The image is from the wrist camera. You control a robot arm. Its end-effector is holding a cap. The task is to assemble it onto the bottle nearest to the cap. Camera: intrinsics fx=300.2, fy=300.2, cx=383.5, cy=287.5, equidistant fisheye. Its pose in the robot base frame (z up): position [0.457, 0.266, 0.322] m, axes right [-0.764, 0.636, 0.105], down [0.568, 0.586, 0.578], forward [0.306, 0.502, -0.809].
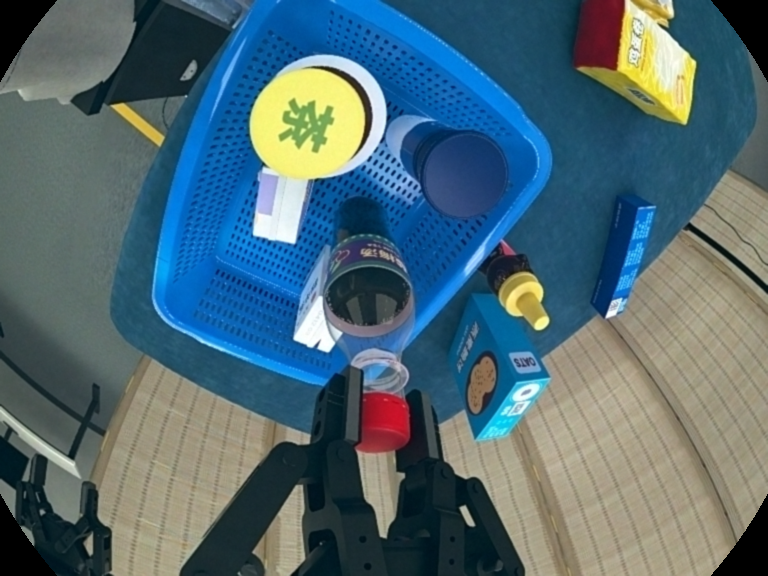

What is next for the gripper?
Swing the cap's back end 5° to the right, pivoting on its leading end. Move the cap 2.3 mm to the right and 3.2 mm further from the camera. Then guide it straight on.
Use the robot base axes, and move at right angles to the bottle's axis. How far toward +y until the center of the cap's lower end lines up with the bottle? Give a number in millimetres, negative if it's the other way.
3.9
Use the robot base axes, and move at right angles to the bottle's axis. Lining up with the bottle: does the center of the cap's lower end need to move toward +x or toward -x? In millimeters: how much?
+x, 0.1 mm
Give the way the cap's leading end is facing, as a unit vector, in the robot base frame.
[-0.08, 0.05, -1.00]
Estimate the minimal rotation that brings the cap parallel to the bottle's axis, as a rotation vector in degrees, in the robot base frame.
[-3, -4, 0]
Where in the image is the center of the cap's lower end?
(375, 409)
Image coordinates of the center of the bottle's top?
(380, 406)
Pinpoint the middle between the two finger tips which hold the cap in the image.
(379, 399)
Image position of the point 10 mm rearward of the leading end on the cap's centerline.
(375, 428)
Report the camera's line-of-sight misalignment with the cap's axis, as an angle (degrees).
59°
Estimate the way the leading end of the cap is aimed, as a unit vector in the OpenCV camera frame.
[-0.01, -0.59, 0.81]
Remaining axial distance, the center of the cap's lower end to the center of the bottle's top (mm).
3.5 mm
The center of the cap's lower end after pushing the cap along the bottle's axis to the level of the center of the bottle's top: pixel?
(375, 403)
